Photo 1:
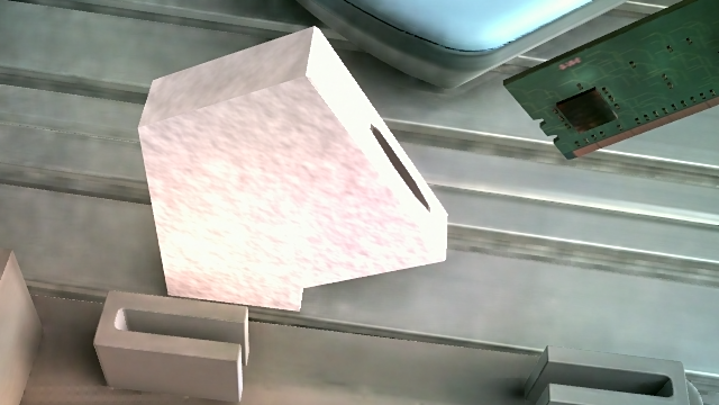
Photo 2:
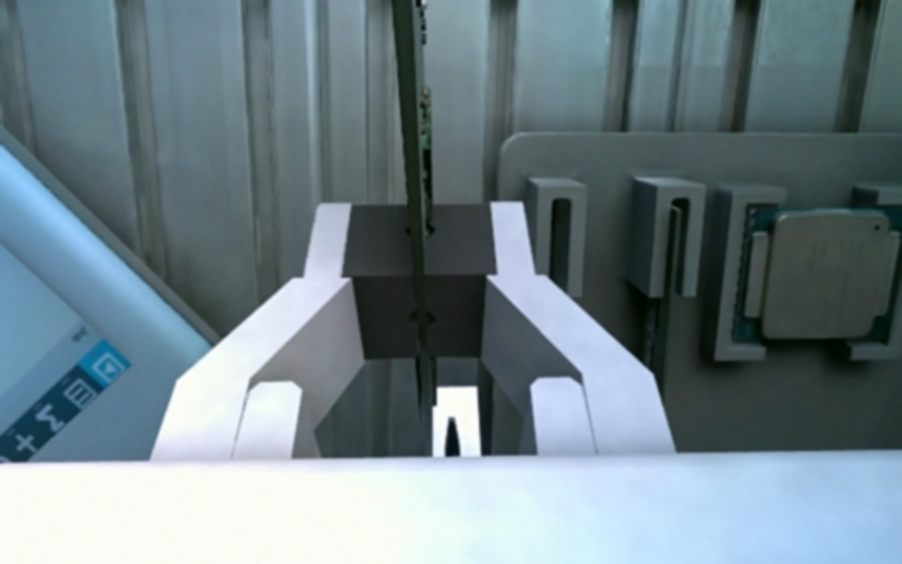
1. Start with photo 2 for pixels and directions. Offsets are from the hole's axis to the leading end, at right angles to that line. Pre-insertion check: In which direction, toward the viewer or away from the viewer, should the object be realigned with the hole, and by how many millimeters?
Toward the viewer, 1.5 mm
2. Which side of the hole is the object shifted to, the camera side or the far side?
The far side, 1.5 mm.
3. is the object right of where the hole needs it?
no
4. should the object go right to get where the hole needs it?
yes
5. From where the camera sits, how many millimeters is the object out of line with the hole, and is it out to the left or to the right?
6.1 mm, to the left
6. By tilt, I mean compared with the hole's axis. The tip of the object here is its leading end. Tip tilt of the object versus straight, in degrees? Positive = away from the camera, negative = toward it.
+11°
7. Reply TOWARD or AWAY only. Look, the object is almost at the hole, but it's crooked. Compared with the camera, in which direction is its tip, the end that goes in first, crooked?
AWAY
